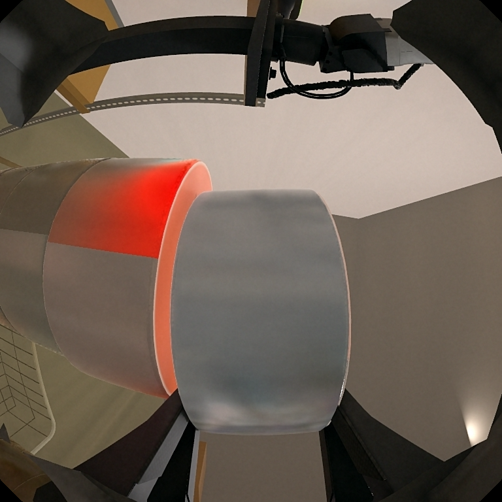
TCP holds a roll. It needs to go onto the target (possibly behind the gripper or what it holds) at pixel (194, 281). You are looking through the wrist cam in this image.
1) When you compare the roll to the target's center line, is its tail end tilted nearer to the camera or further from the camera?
nearer
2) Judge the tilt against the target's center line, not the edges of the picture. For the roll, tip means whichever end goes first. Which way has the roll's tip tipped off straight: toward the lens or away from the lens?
Away from the lens, by 6°.
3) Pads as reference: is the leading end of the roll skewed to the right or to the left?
left
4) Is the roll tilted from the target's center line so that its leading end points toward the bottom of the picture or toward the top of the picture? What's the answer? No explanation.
down
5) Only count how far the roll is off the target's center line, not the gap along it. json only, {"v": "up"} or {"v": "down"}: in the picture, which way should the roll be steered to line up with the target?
{"v": "up"}
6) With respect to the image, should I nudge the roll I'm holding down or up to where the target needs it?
up
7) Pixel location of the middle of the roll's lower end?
(212, 312)
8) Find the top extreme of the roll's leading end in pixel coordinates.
(214, 203)
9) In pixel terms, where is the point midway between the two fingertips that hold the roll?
(259, 384)
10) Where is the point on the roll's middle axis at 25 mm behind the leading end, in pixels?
(258, 312)
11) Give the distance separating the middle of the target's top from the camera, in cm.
13.1 cm
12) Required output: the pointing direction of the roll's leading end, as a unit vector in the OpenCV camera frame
[-1.00, 0.02, 0.04]
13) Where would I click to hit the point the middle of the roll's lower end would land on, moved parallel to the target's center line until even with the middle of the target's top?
(191, 309)
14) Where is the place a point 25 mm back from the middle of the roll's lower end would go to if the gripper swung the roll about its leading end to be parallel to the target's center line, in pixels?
(258, 316)
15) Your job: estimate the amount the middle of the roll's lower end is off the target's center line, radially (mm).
15.4
